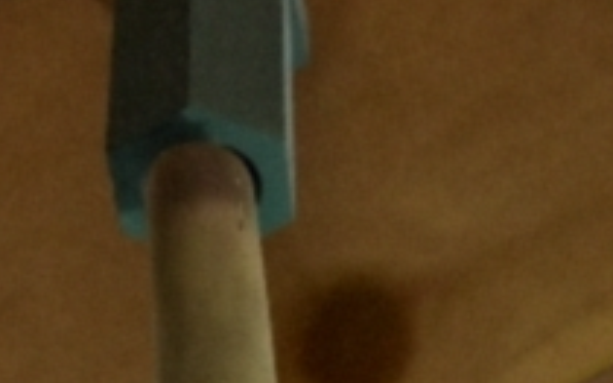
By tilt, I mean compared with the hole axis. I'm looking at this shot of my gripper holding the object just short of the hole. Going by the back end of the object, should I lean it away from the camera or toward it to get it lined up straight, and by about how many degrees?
Away from the camera, 3°
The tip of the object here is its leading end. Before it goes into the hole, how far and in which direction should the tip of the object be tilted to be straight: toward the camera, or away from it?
3° toward the camera
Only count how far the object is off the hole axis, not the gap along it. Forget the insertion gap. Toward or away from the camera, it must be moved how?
Away from the camera
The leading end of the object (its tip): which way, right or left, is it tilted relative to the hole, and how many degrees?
Left, 3°
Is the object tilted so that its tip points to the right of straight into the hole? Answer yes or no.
no
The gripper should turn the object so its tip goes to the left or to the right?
So the tip goes to the right.
